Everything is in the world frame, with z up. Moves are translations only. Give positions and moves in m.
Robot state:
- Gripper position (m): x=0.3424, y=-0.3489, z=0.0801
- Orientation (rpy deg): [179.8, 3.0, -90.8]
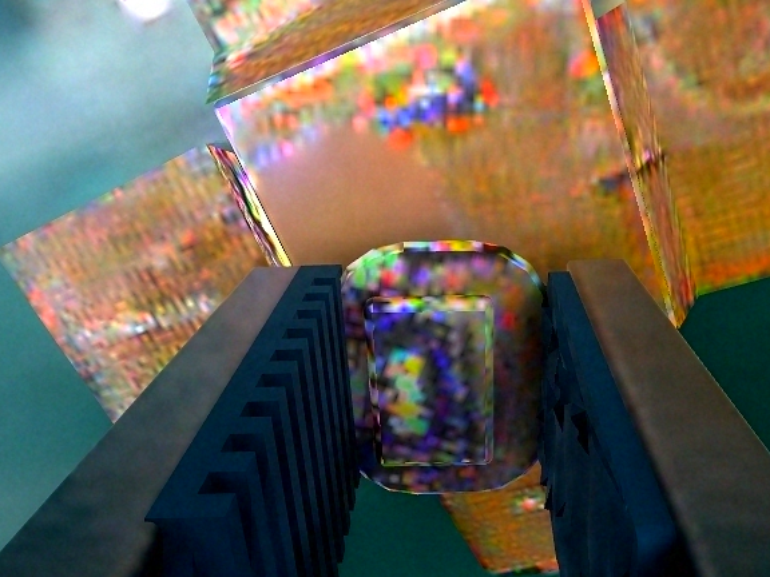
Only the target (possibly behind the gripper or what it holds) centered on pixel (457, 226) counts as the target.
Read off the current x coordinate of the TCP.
0.3424 m
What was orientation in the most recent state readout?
[179.8, 3.0, -90.8]
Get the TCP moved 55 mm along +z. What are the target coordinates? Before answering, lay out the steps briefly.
Now at x=0.3424, y=-0.3489, z=0.0801
Move by x=0.0000, y=0.0000, z=0.0550
x: 0.3424 + 0.0000 = 0.3424
y: -0.3489 + 0.0000 = -0.3489
z: 0.0801 + 0.0550 = 0.1351
Answer: x=0.3424, y=-0.3489, z=0.1351
